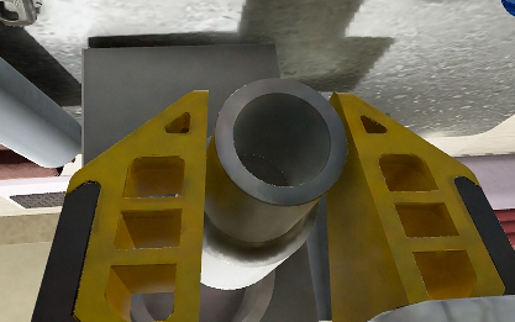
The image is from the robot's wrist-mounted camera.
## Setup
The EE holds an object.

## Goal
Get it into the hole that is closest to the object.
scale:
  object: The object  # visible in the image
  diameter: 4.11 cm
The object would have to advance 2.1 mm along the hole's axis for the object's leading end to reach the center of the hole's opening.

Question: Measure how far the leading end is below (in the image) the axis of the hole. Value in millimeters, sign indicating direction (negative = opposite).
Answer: -14.8
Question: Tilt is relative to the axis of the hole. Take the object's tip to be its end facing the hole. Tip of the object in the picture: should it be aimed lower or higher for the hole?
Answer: higher
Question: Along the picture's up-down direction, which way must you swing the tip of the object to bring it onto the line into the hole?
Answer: Upward
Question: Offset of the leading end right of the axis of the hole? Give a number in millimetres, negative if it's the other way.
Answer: +8.2
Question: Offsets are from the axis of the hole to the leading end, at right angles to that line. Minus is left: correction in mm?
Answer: -8.2 mm
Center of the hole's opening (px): (202, 272)
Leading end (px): (229, 227)
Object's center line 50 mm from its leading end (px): (255, 184)
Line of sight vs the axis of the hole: 6.7 deg
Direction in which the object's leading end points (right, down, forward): [-0.24, 0.48, 0.84]
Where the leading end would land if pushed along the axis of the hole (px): (228, 228)
